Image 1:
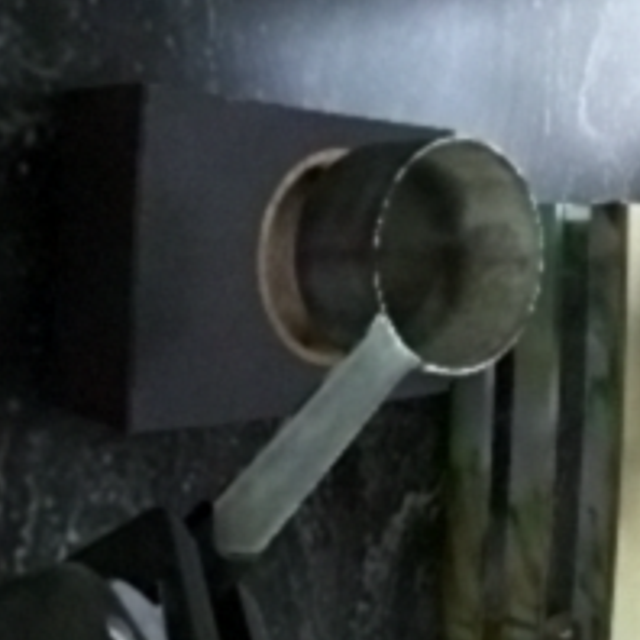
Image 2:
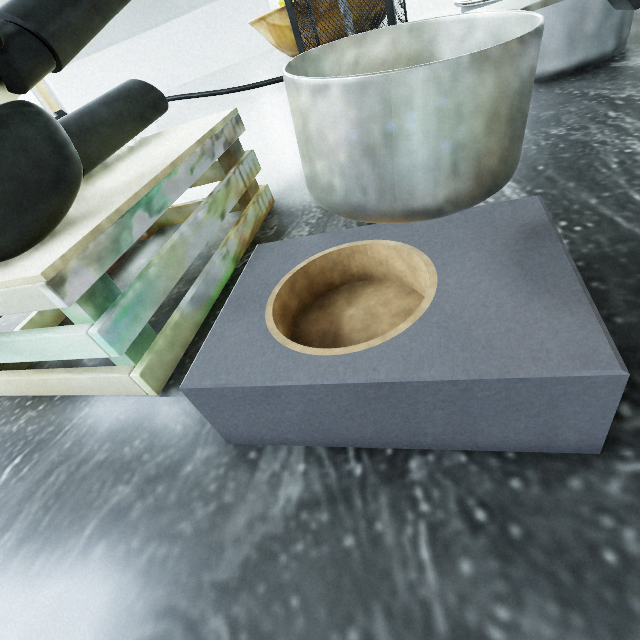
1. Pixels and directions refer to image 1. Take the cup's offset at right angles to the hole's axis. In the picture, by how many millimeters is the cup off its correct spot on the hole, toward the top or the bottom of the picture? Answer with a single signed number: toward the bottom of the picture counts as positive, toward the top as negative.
-1.6 mm
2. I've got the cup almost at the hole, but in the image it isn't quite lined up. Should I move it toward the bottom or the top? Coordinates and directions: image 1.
bottom
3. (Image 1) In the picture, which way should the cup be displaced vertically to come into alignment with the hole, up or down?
Down
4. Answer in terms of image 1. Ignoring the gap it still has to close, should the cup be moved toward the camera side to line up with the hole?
No
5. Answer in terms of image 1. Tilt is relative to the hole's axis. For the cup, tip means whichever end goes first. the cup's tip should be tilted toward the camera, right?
yes
